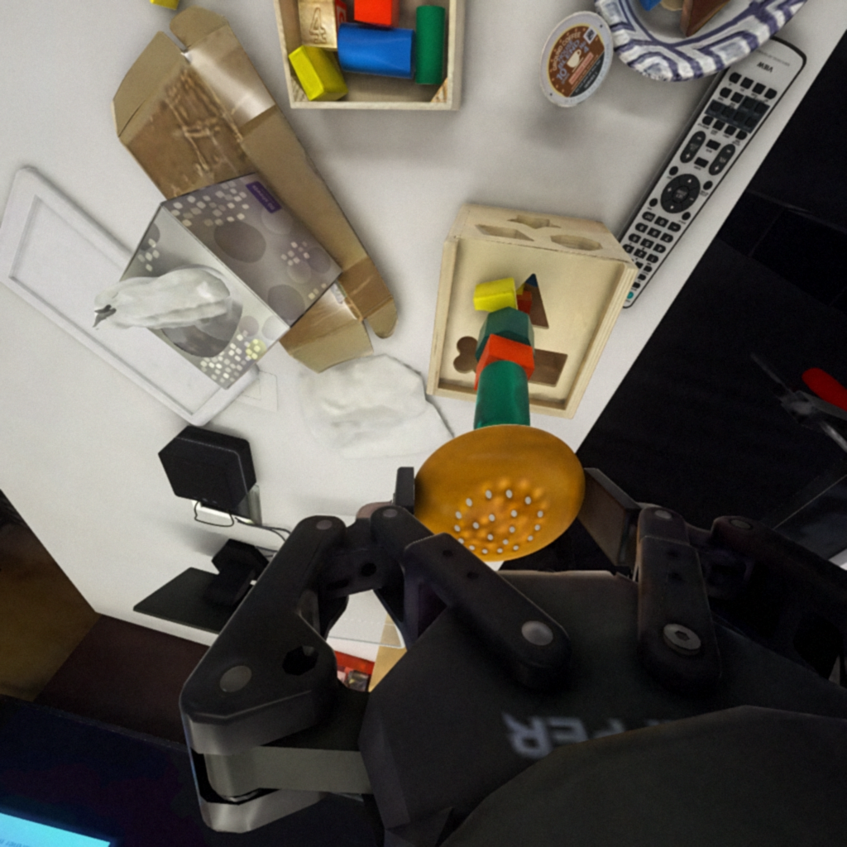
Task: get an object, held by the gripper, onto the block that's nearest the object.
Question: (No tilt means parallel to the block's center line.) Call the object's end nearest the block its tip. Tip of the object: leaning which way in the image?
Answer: Left
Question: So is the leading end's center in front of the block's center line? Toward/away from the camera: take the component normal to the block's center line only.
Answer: yes
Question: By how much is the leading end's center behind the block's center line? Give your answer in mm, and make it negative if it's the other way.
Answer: -10.8
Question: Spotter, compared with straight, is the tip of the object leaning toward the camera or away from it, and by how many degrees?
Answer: Away from the camera, 3°
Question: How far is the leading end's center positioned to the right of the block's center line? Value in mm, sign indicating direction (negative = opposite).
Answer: -2.3
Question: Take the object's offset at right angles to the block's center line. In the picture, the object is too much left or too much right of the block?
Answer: Too much left
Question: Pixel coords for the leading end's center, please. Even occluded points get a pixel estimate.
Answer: (494, 491)
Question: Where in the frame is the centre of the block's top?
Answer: (501, 443)
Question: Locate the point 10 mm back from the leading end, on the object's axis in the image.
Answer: (499, 509)
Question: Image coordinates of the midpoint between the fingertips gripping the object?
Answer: (492, 481)
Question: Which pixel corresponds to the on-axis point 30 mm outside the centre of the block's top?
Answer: (499, 486)
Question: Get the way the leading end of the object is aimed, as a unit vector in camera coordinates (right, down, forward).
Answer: [-0.07, -0.58, 0.81]
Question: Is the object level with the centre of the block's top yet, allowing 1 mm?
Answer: no
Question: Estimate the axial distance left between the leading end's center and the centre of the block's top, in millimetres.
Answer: 42.4
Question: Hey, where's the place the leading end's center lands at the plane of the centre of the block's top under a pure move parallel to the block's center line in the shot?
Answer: (497, 427)
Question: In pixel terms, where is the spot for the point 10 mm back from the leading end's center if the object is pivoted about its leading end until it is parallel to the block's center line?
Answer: (493, 510)
